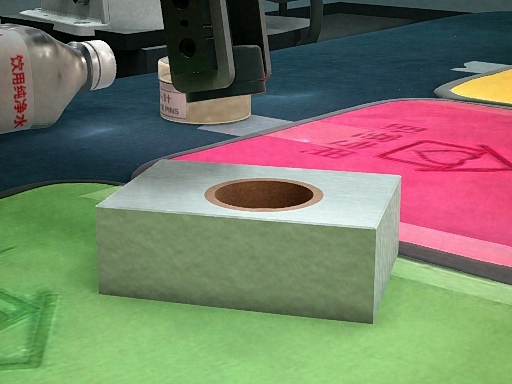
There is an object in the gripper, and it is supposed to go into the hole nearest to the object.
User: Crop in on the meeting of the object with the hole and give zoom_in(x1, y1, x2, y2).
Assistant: zoom_in(80, 30, 380, 330)
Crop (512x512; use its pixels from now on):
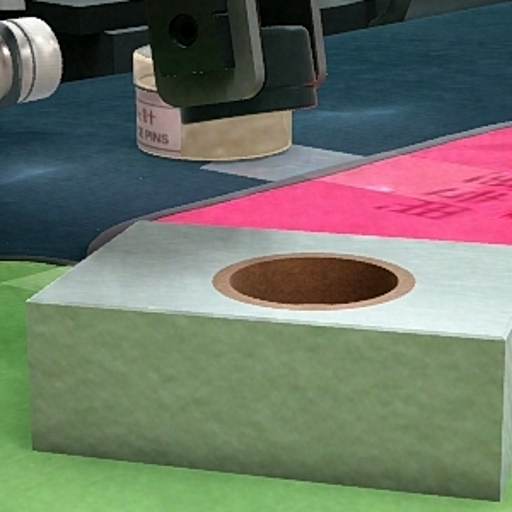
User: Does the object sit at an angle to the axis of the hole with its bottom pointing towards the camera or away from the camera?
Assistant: Towards
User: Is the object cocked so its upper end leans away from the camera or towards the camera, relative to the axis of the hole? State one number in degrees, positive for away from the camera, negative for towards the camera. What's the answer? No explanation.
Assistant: 12
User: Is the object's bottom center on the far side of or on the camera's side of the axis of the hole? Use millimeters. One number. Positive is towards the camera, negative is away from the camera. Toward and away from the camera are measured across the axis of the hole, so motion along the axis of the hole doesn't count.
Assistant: -19.5
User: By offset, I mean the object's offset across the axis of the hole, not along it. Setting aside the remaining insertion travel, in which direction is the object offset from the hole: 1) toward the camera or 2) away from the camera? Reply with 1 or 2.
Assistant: 2
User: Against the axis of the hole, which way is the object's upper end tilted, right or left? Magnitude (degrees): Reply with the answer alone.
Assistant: 7 degrees left
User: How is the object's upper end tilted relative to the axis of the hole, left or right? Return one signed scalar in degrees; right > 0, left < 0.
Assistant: -7
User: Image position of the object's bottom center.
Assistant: x=249, y=117
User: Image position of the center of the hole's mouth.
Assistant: x=313, y=280
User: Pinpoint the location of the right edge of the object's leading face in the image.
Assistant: x=318, y=108
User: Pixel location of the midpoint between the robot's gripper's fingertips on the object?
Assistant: x=243, y=65
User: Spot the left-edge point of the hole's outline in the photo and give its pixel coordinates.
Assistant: x=228, y=280
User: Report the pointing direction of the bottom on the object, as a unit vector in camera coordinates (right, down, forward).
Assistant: [0.12, 0.99, 0.08]
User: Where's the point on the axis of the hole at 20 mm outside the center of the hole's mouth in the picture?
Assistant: x=314, y=185
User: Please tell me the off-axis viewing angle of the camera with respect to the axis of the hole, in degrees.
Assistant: 74
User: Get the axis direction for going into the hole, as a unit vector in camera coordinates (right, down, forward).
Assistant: [0.00, 0.96, 0.28]
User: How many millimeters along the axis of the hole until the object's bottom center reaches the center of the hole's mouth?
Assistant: 30.3 mm
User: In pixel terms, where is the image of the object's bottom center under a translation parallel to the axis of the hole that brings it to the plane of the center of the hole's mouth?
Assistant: x=250, y=254
